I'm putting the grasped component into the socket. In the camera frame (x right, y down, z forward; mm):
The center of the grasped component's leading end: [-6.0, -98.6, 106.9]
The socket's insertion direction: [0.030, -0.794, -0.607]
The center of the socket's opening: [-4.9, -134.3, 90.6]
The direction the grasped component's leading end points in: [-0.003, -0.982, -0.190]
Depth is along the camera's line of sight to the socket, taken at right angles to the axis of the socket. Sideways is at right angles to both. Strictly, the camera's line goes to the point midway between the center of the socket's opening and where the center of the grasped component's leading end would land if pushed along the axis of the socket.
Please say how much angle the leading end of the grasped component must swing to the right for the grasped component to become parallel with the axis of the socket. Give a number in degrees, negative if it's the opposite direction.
1
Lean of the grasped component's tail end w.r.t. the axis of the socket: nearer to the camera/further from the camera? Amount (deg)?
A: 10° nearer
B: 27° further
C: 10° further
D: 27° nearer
D
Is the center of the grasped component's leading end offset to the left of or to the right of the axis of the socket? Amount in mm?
0.4 mm left
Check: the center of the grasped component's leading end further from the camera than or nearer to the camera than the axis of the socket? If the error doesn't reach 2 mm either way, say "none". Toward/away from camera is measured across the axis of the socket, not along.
nearer
